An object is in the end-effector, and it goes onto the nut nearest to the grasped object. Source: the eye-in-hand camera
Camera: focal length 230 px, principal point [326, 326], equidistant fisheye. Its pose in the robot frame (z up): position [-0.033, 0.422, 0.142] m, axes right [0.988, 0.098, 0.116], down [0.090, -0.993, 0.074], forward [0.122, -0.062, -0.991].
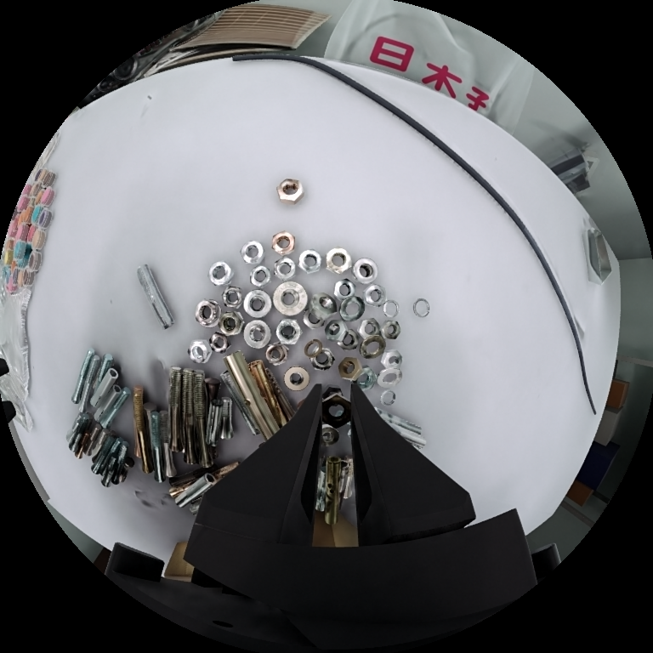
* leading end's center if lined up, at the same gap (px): [341, 417]

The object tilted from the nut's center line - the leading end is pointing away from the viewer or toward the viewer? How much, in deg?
away, 14°

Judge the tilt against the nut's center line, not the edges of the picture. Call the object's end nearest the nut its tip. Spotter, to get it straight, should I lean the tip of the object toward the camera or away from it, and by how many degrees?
Toward the camera, 14°

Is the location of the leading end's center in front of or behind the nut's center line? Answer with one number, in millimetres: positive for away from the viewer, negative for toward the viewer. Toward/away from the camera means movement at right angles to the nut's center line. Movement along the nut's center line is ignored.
-5.9

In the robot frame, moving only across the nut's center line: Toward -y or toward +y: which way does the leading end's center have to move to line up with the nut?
-y

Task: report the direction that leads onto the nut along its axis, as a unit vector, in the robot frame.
[0.00, 0.00, -1.00]
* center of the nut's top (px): [333, 397]
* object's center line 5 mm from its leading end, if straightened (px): [337, 413]

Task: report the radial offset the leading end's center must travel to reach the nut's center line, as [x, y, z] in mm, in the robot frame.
[3.2, -5.0, 0.0]
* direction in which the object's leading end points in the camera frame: [0.02, 0.14, 0.99]
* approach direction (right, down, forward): [-0.12, -0.07, 0.99]
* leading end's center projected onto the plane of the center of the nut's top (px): [328, 389]
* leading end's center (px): [336, 409]
